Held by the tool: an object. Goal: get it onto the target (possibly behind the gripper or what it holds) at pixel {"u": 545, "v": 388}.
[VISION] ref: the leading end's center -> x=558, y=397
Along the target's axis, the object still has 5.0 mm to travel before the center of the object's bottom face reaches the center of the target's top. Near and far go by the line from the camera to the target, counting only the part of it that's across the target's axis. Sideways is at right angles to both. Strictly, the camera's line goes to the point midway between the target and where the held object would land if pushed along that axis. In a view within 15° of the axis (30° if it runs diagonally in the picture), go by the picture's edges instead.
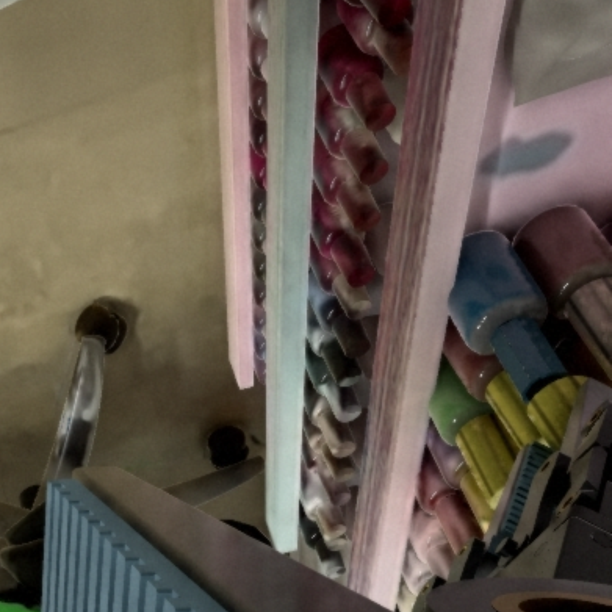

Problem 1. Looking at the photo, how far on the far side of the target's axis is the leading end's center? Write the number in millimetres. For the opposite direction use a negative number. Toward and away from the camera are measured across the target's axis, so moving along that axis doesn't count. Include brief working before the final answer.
Leading end at x=558, y=397, target at x=545, y=388
Gap along the axis ≈ 5.0 mm
Pushed straight on, it lands at x=552, y=388
Its miss has a component of 3.5 px to the far side
Scale that way ≈ 1.68 px/mm
Offset = 3.5 / 1.68 = 2.1 mm
So: 2.1
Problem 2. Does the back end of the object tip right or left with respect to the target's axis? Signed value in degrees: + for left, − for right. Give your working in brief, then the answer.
Leading end at x=558, y=397
10 mm back along its center line: x=571, y=416
If it were straight, that would be at x=569, y=416
The difference has a component of 1.6 px right
At about 3.47 px/mm, that's 1.6 / 3.47 = 0.5 mm
Its back end leans asin(0.5 / 10) = 3° that way, so its leading end points left
So: -3
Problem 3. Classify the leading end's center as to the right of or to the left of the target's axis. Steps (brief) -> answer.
Leading end at x=558, y=397, target at x=545, y=388
Gap along the axis ≈ 5.0 mm
Pushed straight on, it lands at x=552, y=388
Its miss has a component of 6.0 px right
Scale that way ≈ 3.38 px/mm
Offset = 6.0 / 3.38 = 1.8 mm
So: Right
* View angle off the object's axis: 55°
